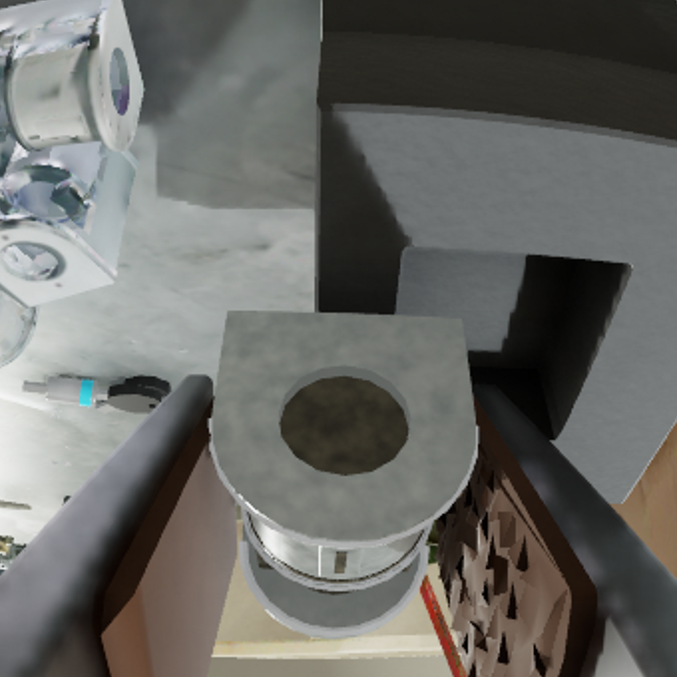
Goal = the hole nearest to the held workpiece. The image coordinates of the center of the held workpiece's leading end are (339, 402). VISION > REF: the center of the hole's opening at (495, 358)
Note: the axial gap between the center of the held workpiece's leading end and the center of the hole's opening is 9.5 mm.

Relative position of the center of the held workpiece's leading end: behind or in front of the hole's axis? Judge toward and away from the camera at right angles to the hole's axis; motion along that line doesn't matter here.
in front

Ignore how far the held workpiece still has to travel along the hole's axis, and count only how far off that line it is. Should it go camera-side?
No.

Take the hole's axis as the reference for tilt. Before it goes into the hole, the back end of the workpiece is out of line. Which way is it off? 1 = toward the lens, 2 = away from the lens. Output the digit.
2
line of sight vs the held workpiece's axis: 54°
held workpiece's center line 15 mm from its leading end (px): (338, 497)

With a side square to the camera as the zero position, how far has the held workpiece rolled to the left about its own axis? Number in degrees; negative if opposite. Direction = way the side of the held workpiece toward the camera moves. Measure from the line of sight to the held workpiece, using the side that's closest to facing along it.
-2
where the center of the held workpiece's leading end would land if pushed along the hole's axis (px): (339, 354)
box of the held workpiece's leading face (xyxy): [227, 310, 461, 469]
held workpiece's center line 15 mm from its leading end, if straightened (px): (338, 492)
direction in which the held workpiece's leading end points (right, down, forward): [0.01, -0.84, 0.54]

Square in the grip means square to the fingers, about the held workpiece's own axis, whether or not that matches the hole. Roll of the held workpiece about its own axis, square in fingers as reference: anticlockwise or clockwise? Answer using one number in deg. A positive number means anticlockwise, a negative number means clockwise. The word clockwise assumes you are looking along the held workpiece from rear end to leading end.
0
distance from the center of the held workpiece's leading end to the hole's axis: 0.0240 m
